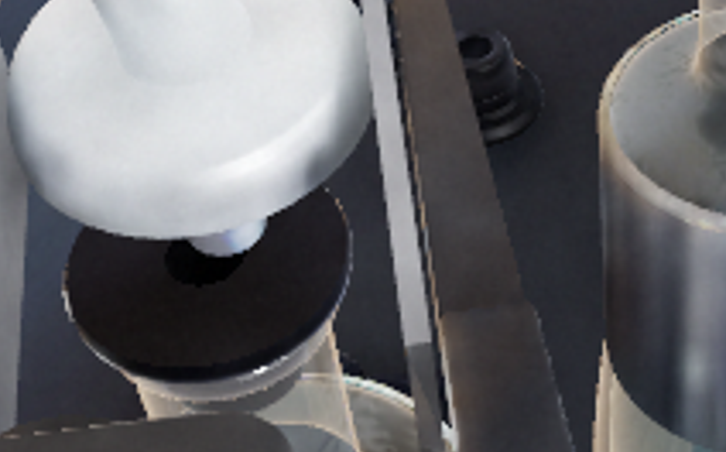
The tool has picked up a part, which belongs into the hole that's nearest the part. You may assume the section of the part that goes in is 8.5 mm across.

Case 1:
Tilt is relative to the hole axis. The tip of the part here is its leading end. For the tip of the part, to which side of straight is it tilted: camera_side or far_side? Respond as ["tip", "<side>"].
["tip", "far_side"]
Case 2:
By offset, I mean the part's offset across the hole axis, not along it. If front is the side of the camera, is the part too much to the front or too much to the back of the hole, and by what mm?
Too much to the front, 9.8 mm.
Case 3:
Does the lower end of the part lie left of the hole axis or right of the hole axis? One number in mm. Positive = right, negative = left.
3.0
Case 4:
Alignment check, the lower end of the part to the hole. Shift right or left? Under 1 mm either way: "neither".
Left
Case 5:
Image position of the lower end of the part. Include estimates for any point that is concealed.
(226, 226)
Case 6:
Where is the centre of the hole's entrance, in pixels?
(205, 255)
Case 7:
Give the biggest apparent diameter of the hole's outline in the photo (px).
83
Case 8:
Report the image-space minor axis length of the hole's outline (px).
59
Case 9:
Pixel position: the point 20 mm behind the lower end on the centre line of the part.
(191, 90)
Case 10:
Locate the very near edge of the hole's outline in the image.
(213, 284)
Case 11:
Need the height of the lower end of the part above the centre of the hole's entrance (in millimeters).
13.1
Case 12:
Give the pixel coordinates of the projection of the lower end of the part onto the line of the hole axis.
(181, 172)
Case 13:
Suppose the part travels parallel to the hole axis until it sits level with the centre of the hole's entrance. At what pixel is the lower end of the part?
(248, 309)
